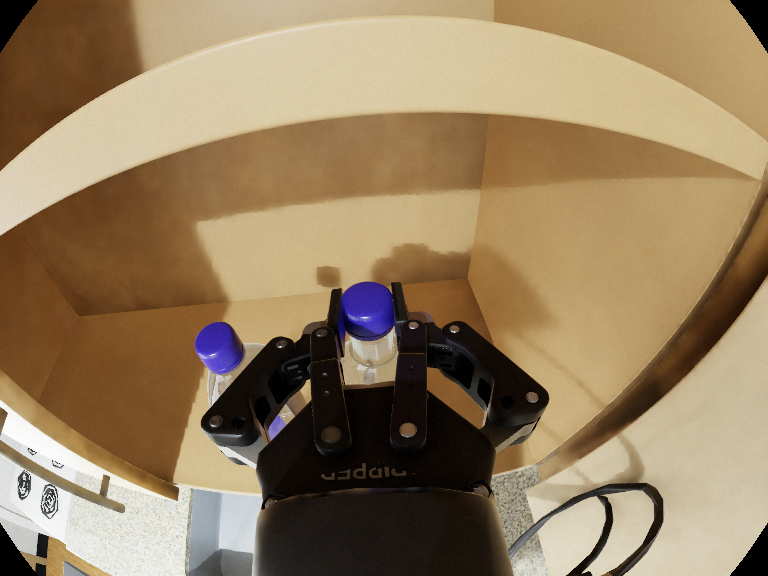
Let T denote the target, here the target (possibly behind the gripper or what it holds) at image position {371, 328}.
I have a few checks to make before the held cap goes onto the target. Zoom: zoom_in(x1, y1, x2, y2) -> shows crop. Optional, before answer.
zoom_in(320, 290, 420, 390)
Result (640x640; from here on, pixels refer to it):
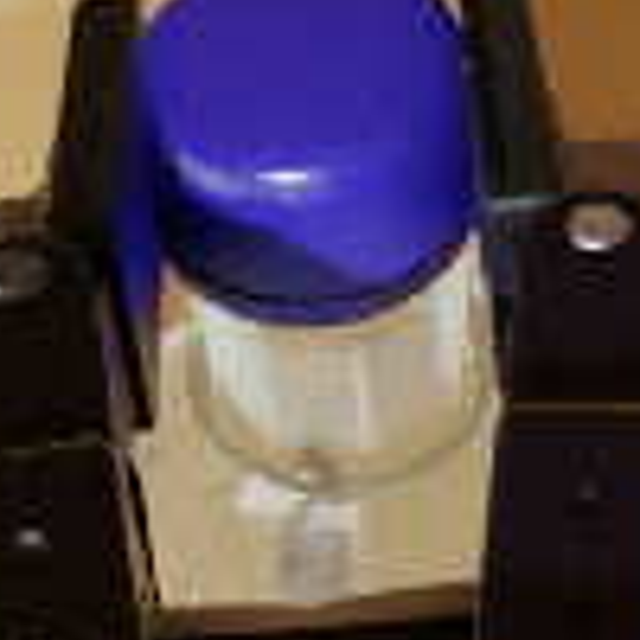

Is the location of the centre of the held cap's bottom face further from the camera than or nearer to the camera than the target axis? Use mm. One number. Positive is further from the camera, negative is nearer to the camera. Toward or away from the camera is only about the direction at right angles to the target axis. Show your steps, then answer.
Lower end at [315, 196], target at [328, 246]
Gap along the axis ≈ 1.9 mm
Pushed straight on, it lands at [317, 209]
Its miss has a component of 37.4 px further from the camera
Scale that way ≈ 8.29 px/mm
Offset = 37.4 / 8.29 = 4.5 mm
Answer: 4.5

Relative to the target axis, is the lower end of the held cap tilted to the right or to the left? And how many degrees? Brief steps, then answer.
Lower end at [315, 196]
20 mm back along its center line: [295, 44]
If it were straight, that would be at [296, 45]
The difference has a component of 1.0 px to the left
At about 11.7 px/mm, that's 1.0 / 11.7 = 0.1 mm
Its rear end leans asin(0.1 / 20) = 0° that way
Answer: 0 degrees

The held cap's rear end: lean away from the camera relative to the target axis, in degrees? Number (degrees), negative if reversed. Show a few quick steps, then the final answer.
If it were straight, the held cap would be seen about 41° from end-on
It's seen about 41° from end-on
Its rear end leans 41 - 41 = 0°
Answer: 0
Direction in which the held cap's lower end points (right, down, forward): [0.05, 0.73, 0.68]
